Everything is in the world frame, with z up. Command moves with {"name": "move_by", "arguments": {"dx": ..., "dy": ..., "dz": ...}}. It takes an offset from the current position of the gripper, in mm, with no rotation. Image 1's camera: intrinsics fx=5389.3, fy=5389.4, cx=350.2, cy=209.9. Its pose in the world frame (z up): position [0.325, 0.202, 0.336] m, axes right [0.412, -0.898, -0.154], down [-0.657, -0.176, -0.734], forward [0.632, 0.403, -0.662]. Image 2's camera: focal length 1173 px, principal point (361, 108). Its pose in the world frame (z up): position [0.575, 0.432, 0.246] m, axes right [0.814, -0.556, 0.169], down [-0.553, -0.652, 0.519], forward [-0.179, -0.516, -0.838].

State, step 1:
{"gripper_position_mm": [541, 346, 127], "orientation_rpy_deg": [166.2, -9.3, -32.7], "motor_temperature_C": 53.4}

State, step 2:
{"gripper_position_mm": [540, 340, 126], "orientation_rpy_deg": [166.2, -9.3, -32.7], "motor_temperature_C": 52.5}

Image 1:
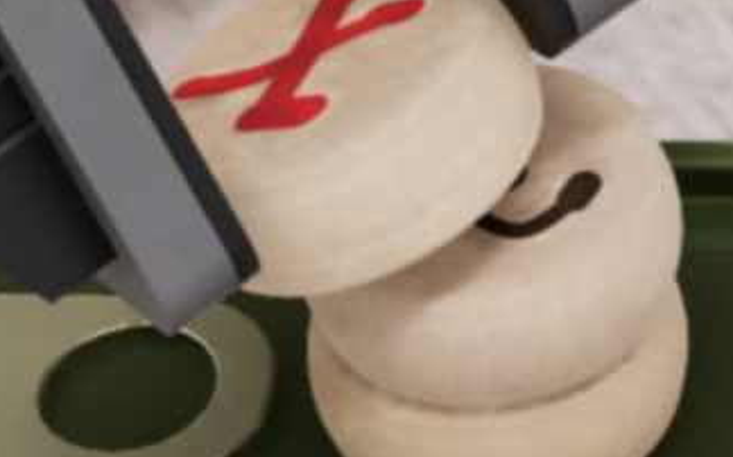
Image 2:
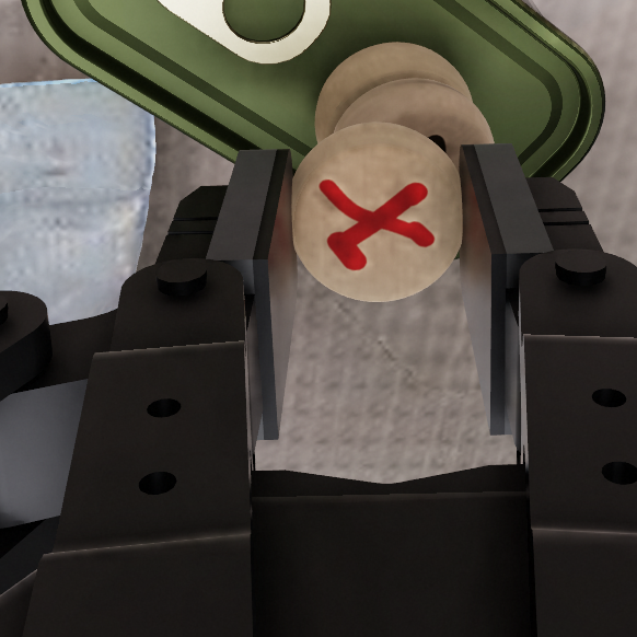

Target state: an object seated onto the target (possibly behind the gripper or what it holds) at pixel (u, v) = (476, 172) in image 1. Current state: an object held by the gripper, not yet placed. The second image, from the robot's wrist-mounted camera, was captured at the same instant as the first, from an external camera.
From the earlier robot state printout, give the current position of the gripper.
[540, 340, 126]

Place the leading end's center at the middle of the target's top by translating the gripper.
{"name": "move_by", "arguments": {"dx": 6, "dy": -4, "dz": -3}}
